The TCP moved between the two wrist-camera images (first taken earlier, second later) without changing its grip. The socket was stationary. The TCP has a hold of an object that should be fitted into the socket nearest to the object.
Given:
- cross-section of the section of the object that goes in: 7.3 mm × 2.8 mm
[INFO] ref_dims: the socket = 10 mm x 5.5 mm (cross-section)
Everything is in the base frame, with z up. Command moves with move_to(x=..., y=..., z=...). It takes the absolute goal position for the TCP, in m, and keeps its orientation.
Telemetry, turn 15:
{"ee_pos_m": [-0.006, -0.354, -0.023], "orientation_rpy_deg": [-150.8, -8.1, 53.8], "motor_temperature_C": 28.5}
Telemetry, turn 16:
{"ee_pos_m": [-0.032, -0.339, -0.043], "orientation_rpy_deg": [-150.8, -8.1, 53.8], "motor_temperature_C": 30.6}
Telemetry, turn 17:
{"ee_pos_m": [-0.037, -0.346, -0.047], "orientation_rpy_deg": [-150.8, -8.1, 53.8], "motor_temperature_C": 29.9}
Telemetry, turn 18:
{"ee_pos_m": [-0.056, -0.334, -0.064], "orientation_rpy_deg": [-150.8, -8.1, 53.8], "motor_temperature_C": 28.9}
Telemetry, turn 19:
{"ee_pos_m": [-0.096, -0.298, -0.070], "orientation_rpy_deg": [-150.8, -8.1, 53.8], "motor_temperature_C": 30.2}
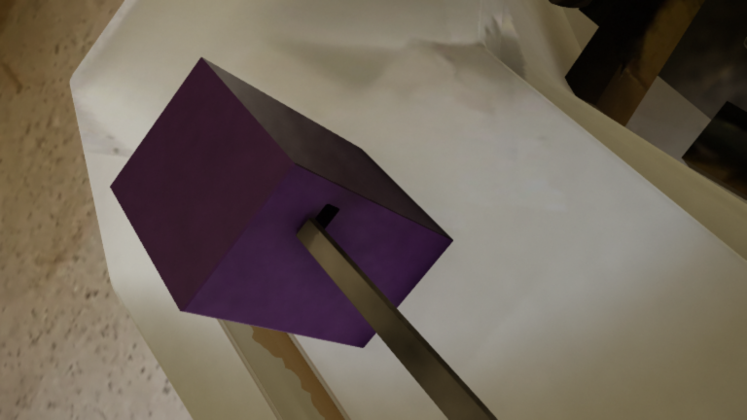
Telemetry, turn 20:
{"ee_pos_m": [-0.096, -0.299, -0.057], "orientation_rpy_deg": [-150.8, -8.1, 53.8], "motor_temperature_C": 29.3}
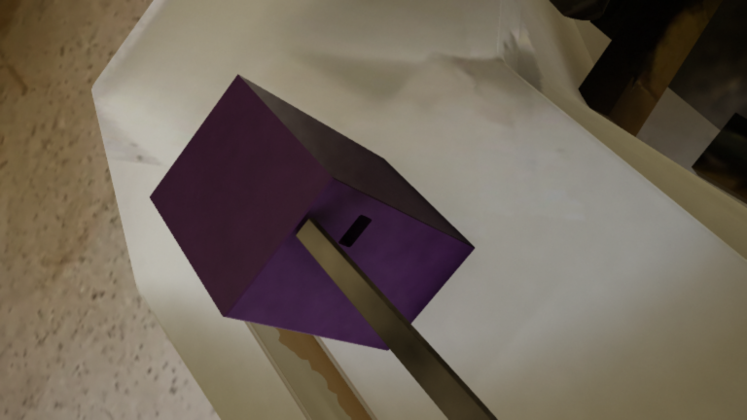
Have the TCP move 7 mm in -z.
move_to(x=-0.096, y=-0.299, z=-0.064)
